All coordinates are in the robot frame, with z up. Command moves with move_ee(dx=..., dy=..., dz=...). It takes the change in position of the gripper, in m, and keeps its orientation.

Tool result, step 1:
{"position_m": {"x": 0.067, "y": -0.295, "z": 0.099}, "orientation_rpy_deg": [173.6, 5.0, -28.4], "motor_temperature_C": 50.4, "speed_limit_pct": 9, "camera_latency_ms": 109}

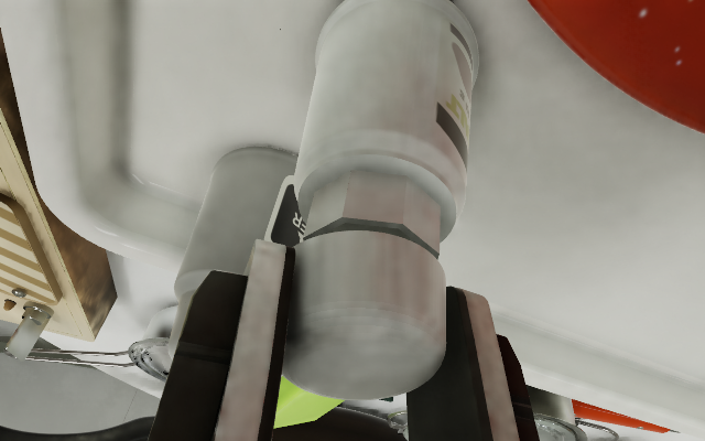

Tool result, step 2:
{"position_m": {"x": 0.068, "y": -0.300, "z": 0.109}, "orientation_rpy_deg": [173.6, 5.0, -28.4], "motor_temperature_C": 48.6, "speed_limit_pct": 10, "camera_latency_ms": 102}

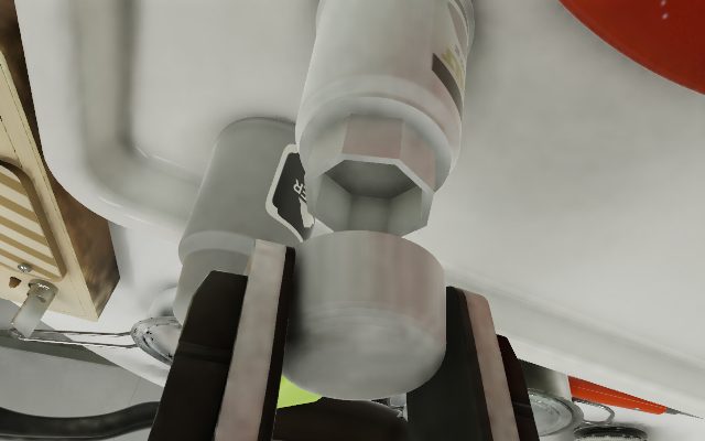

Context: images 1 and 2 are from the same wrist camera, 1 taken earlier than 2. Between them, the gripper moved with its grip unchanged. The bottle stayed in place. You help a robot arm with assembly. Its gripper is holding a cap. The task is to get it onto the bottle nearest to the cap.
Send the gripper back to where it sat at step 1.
move_ee(dx=-0.001, dy=0.005, dz=-0.010)
